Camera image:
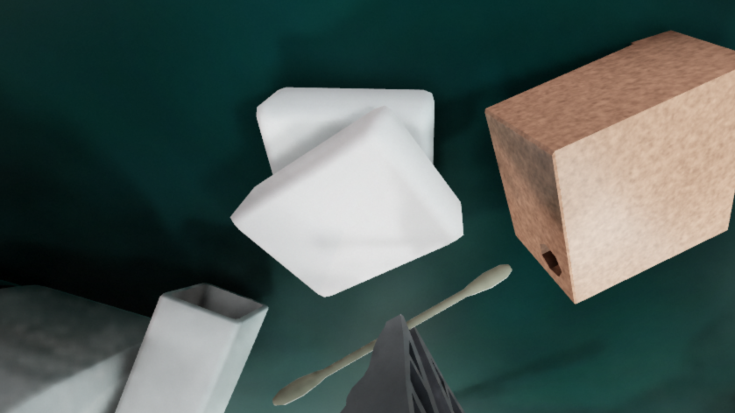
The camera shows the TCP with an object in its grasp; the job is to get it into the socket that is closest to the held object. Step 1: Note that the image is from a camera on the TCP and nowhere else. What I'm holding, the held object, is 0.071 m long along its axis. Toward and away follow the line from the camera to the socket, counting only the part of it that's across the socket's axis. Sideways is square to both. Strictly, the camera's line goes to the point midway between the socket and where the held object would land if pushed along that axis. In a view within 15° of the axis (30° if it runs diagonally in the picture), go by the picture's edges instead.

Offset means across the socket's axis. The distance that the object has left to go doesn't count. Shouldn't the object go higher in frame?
No
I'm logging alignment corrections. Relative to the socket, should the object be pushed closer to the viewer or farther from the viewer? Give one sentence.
It should be pushed farther from the viewer.
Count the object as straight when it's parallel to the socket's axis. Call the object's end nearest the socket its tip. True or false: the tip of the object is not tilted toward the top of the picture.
False
